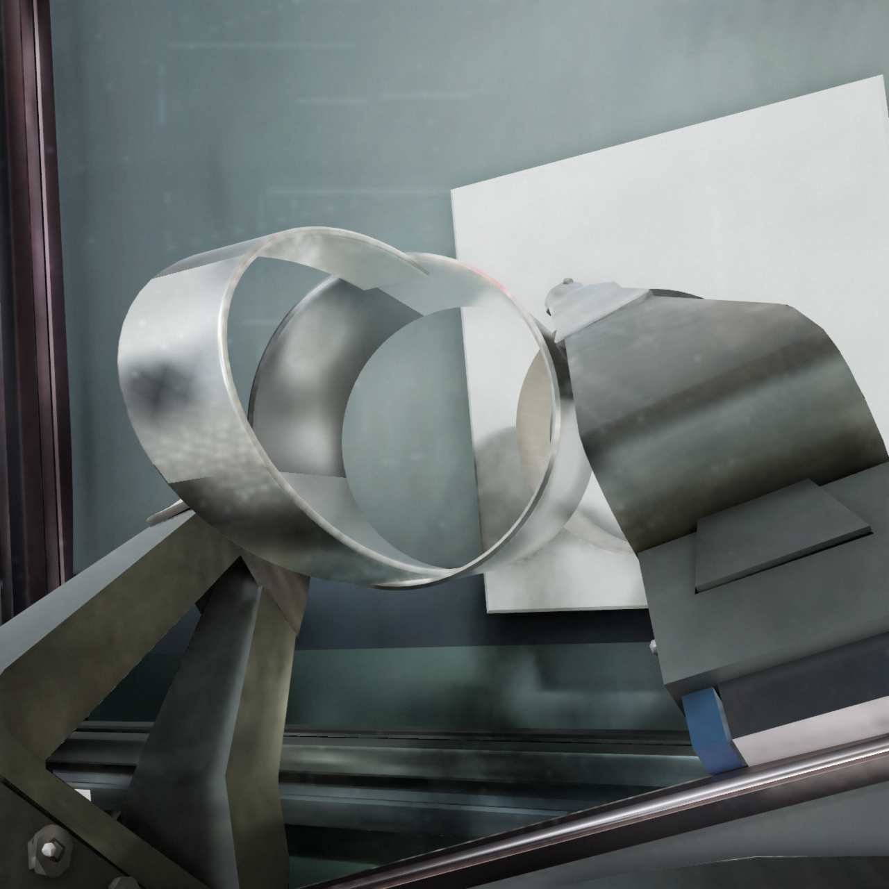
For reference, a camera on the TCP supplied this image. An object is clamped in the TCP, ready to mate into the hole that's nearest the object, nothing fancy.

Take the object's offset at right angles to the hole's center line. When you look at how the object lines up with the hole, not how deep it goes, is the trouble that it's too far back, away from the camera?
Yes
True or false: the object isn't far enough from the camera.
False
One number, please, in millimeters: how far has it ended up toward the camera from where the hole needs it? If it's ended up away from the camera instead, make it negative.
-25.5 mm
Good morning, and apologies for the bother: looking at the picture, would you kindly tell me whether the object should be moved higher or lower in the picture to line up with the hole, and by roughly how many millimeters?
Higher, by 9.4 mm
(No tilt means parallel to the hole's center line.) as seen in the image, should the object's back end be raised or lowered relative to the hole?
it should be lowered.
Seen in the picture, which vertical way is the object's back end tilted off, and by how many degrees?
Up, 2.8°
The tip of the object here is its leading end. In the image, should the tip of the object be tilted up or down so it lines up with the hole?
up
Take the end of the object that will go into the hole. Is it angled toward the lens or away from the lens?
Away from the lens
